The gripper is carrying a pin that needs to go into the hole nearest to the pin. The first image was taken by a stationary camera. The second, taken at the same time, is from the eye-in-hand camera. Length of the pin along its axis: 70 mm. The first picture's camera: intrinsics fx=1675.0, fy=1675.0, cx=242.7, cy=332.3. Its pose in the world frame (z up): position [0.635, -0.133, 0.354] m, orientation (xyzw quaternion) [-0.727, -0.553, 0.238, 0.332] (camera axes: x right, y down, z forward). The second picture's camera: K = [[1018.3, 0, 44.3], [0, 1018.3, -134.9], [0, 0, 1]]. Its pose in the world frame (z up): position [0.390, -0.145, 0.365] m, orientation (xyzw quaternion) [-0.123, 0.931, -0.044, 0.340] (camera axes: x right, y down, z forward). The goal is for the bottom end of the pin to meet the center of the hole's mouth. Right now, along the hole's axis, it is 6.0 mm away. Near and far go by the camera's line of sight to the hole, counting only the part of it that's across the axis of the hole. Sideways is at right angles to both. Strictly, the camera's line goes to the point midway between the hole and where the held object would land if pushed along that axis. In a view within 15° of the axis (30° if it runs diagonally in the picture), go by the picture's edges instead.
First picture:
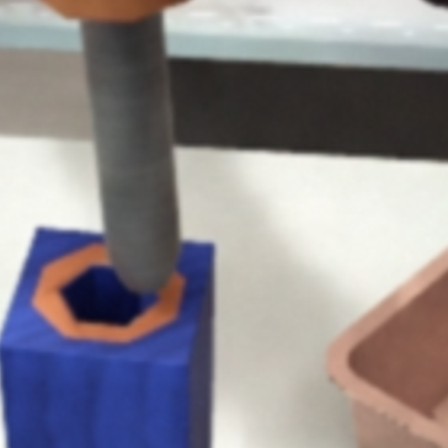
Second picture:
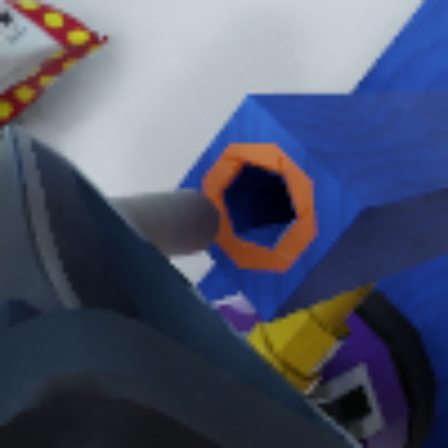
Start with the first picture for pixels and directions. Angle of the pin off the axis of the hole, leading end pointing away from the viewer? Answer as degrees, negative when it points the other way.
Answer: -2.2
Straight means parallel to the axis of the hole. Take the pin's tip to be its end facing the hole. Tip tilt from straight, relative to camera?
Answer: 2.2° toward the camera.
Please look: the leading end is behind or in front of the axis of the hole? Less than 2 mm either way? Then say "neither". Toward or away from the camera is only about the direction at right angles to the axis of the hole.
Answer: In front
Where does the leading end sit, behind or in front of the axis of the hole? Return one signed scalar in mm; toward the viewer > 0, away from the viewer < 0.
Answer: 4.7
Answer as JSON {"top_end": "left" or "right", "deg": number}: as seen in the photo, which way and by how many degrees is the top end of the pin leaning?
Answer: {"top_end": "left", "deg": 3.4}
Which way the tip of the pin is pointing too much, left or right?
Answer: It points too much to the right.
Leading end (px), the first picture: (147, 279)
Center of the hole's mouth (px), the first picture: (109, 291)
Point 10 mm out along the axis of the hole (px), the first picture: (106, 235)
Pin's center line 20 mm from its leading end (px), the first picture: (134, 154)
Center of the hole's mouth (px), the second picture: (257, 205)
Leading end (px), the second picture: (204, 218)
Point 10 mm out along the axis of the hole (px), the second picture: (228, 211)
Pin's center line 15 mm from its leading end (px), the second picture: (160, 225)
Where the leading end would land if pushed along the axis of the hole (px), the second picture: (221, 215)
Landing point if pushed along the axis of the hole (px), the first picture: (147, 313)
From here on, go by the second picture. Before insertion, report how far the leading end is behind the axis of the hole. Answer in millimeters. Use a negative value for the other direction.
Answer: 7.0
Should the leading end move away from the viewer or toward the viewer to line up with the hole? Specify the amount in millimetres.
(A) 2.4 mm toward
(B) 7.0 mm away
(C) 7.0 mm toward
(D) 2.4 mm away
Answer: C
